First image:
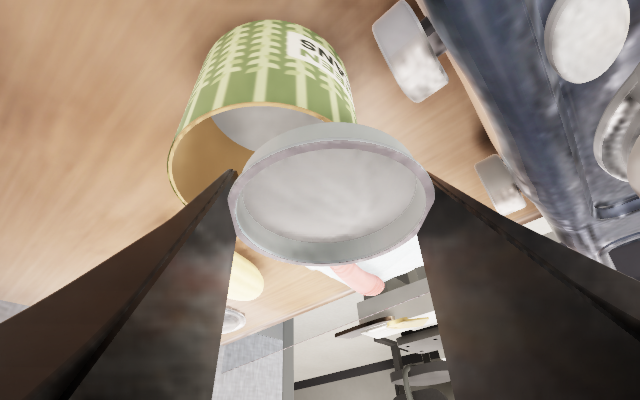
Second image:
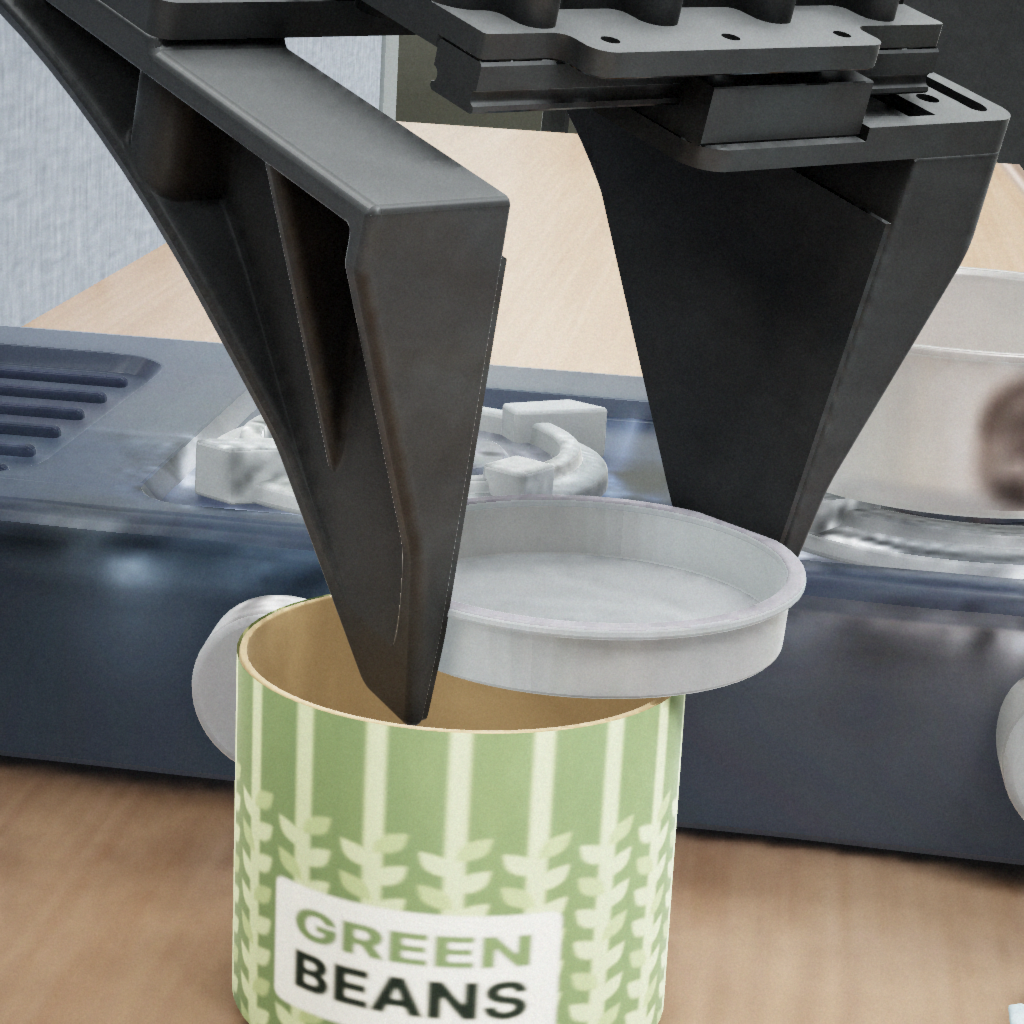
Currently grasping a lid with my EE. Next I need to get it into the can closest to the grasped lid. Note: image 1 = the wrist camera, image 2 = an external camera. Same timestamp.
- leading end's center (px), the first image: (329, 193)
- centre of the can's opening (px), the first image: (270, 186)
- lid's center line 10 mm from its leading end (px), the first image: (331, 217)
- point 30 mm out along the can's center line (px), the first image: (266, 269)
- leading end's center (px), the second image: (578, 627)
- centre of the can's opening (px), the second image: (462, 653)
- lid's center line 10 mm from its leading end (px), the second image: (583, 561)
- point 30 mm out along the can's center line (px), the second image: (473, 446)
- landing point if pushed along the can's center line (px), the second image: (578, 636)
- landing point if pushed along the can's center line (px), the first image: (328, 190)
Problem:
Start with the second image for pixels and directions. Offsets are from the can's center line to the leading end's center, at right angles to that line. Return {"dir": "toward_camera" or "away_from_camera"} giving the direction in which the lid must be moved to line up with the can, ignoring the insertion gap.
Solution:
{"dir": "toward_camera"}
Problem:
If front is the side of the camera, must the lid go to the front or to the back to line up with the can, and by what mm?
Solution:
To the front, 10.5 mm.
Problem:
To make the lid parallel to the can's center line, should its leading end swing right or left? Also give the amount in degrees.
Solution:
0 deg
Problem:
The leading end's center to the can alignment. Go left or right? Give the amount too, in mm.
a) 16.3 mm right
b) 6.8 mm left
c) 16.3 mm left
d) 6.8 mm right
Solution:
c
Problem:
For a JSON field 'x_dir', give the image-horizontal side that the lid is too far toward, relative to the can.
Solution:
right
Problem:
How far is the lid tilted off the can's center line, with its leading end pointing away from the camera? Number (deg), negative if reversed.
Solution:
1
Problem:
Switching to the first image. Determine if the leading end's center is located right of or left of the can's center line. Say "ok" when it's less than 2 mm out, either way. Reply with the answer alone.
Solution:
right
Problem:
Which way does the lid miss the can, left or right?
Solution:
right
